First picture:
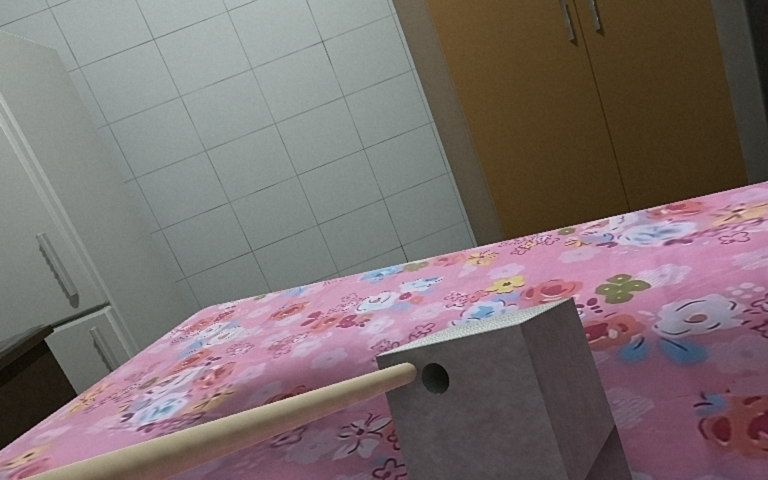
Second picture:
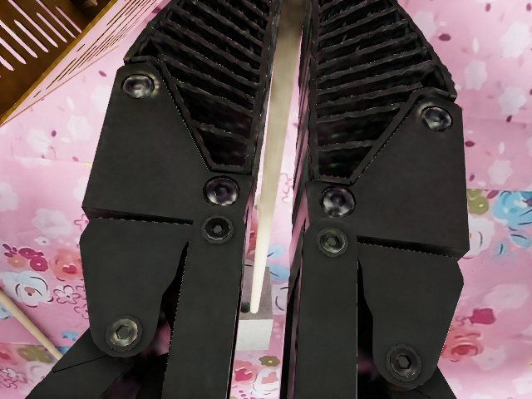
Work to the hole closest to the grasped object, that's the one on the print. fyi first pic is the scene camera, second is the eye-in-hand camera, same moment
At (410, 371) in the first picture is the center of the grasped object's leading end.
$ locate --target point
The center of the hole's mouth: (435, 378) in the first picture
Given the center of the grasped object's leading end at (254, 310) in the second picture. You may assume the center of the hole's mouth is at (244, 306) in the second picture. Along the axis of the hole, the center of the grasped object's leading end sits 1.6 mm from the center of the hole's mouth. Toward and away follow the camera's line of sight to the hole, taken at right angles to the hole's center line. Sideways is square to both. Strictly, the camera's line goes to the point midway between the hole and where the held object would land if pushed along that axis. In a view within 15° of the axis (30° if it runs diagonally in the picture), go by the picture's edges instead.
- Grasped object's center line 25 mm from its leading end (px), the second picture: (256, 290)
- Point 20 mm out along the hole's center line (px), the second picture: (245, 289)

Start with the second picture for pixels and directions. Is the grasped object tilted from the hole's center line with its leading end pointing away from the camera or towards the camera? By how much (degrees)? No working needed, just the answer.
4° away
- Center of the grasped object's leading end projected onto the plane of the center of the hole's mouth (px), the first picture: (414, 369)
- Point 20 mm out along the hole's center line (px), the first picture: (386, 405)

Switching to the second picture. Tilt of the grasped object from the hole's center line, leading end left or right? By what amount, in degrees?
0°

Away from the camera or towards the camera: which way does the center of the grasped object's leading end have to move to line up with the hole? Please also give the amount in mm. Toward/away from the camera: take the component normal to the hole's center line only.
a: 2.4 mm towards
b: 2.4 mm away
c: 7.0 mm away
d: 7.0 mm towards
b

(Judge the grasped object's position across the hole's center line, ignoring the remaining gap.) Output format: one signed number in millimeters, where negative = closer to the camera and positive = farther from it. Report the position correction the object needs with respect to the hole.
2.4
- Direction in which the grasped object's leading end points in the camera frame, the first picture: [0.59, 0.03, 0.81]
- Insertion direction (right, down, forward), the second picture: [-0.07, 0.63, 0.77]
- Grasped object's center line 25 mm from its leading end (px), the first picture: (341, 395)
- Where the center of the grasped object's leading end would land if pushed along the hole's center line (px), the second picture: (253, 311)

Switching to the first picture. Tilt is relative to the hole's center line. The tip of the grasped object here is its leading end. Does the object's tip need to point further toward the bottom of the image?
No
